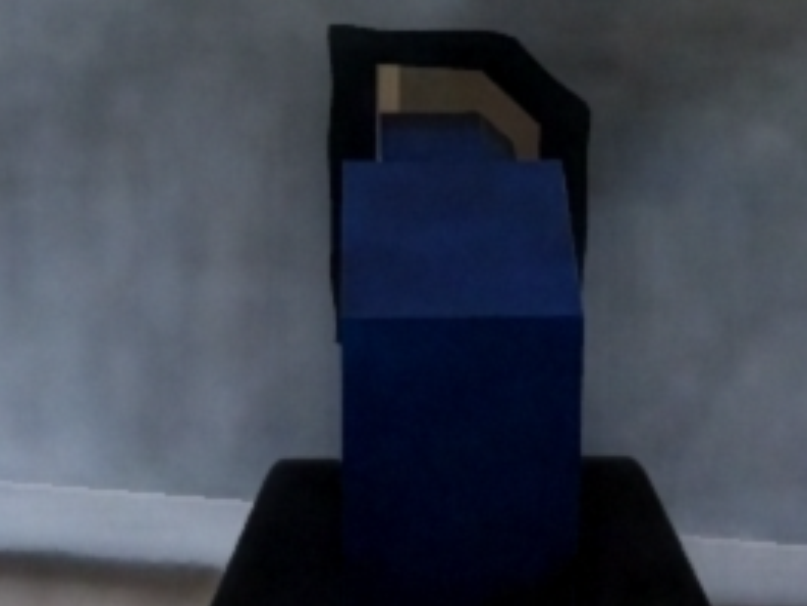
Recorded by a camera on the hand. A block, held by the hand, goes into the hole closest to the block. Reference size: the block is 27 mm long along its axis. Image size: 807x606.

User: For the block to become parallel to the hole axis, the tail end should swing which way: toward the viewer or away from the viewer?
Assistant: away
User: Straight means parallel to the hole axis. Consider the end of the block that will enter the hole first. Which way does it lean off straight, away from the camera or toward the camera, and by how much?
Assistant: Away from the camera, 6.9°
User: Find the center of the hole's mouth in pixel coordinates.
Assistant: (456, 198)
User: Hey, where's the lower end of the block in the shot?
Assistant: (445, 236)
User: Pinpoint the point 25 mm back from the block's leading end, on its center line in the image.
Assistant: (458, 478)
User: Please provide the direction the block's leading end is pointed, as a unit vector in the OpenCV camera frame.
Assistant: [-0.01, -0.35, 0.94]
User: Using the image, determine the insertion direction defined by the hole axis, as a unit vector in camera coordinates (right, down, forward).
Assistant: [0.12, -0.44, 0.89]
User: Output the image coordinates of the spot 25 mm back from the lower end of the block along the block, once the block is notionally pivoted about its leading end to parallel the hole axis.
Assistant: (396, 516)
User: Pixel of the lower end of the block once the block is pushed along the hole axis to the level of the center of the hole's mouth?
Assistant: (452, 199)
